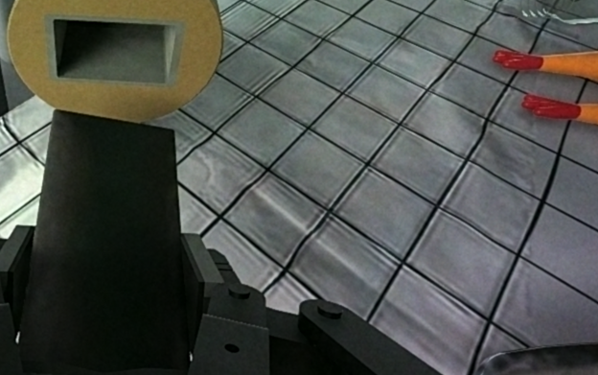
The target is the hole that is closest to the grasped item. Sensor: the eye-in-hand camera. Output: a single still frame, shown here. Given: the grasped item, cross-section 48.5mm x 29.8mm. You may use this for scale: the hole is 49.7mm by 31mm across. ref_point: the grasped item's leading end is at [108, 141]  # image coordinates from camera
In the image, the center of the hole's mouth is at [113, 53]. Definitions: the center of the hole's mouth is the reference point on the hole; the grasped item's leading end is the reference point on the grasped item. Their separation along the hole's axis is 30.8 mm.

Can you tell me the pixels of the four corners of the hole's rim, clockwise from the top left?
[53, 18], [177, 25], [167, 83], [56, 77]
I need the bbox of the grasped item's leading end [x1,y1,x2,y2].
[46, 106, 176, 170]
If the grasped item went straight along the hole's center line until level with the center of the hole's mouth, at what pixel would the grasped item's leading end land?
[111, 89]
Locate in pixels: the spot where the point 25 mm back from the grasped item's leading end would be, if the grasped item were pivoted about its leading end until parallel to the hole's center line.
[104, 192]
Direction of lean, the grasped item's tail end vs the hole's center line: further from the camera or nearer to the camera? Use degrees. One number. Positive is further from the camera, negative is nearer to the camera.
1
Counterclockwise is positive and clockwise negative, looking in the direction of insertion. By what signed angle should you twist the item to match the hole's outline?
+9°
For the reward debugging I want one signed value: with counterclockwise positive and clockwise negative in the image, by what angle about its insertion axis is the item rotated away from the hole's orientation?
-9°
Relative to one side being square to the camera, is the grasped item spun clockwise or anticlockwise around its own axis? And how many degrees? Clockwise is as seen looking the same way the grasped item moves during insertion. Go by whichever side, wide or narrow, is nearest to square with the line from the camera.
10° clockwise
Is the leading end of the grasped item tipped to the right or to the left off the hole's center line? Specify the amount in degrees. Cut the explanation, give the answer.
1° left
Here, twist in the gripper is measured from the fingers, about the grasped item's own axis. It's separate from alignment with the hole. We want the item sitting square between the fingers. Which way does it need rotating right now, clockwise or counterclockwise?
It needs rotating counterclockwise, by 10°.
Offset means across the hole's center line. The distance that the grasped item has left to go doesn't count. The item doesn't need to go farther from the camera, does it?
No, it doesn't.
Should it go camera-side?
Yes.
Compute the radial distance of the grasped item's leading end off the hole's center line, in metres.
0.0213
